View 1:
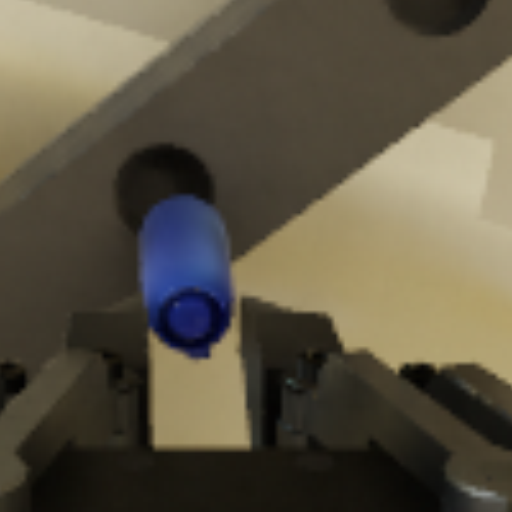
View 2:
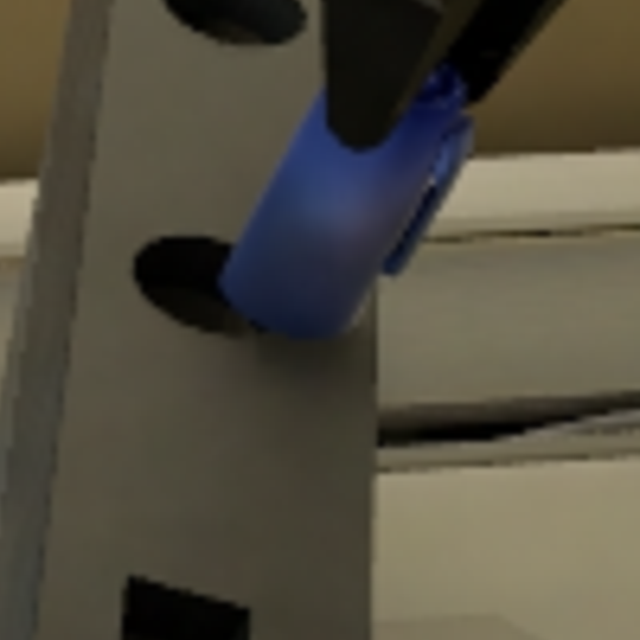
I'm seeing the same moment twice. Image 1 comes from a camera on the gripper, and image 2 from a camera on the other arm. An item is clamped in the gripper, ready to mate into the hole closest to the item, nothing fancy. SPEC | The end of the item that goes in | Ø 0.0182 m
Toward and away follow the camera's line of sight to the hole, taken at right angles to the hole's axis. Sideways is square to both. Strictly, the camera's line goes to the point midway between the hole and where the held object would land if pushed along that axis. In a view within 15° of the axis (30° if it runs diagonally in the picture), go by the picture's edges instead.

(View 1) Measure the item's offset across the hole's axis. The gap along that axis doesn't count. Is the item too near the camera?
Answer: No
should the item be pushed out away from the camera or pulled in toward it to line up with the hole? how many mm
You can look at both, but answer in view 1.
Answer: pulled in toward the camera, 9 mm
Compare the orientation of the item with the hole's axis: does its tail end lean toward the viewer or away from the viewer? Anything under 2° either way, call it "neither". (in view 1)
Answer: neither
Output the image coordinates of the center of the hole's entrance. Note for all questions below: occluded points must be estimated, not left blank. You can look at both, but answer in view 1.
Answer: (163,193)
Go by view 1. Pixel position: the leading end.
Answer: (183,235)
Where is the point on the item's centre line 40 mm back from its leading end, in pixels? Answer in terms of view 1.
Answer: (190,312)
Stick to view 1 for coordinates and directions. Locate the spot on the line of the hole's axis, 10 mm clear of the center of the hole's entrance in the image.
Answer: (163,209)
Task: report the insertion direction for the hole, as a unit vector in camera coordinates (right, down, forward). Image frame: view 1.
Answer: [0.03, -0.25, 0.97]
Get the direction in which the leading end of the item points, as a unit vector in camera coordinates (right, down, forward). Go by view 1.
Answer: [0.01, -0.24, 0.97]
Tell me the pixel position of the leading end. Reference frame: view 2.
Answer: (287,299)
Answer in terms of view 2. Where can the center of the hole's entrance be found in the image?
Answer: (211,284)
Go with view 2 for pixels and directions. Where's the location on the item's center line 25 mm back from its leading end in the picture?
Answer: (355,173)
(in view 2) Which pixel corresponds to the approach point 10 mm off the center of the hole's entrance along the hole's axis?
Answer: (236,237)
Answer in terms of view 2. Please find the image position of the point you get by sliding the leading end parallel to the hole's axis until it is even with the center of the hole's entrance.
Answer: (280,310)
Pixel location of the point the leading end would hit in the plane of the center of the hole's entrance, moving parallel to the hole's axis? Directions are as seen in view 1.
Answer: (182,231)
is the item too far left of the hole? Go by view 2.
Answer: no
